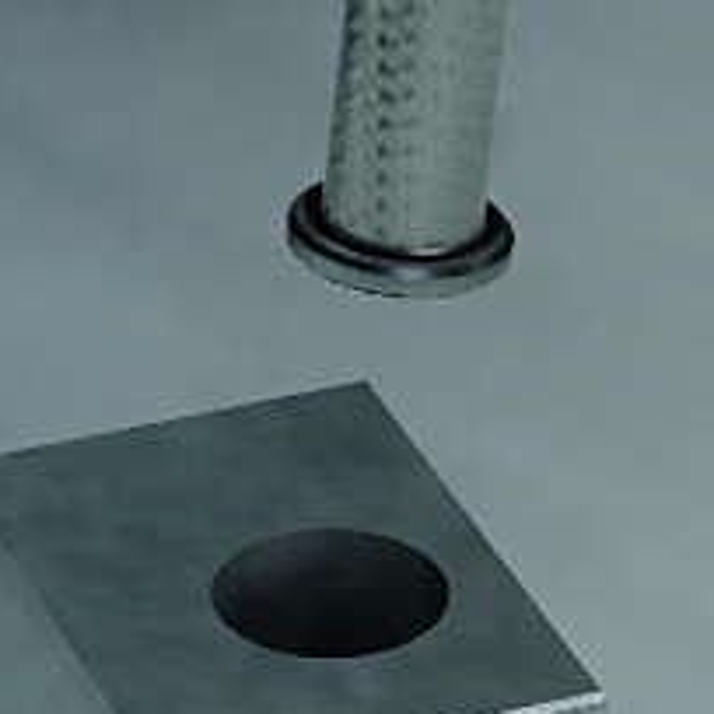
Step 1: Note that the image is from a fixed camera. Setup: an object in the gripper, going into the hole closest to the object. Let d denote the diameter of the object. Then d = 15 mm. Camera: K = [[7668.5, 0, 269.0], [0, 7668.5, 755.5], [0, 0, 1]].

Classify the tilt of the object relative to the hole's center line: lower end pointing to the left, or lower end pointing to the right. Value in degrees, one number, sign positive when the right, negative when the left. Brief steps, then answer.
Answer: Lower end at (398, 248)
10 mm back along its center line: (414, 111)
If it were straight, that would be at (399, 115)
The difference has a component of 15.3 px to the right
At about 15.36 px/mm, that's 15.3 / 15.36 = 1.0 mm
Its top leans asin(1.0 / 10) = 6° that way, so its lower end points to the left
So: -6

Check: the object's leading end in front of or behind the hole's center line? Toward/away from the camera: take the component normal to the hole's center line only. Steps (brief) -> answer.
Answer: Lower end at (398, 248), hole at (330, 592)
Gap along the axis ≈ 20.7 mm
Pushed straight in, it lands at (395, 514)
Its miss has a component of 78.3 px away from the viewer
Scale that way ≈ 8.06 px/mm
Offset = 78.3 / 8.06 = 9.7 mm
So: behind

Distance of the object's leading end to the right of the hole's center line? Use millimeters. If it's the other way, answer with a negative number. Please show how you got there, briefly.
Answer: Lower end at (398, 248), hole at (330, 592)
Gap along the axis ≈ 20.7 mm
Pushed straight in, it lands at (395, 514)
Its miss has a component of 65.2 px to the right
Scale that way ≈ 14.97 px/mm
Offset = 65.2 / 14.97 = 4.4 mm
So: 4.4

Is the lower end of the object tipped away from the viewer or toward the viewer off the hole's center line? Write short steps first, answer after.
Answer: If it were straight, the object would be seen about 60° from end-on
It's seen about 64° from end-on
Its top leans 64 - 60 = 4° away from the viewer, so its lower end points toward the viewer
So: toward
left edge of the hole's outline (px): (210, 591)
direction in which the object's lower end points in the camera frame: [-0.10, 0.86, 0.50]
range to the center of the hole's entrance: 50.9 cm
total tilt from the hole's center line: 7°
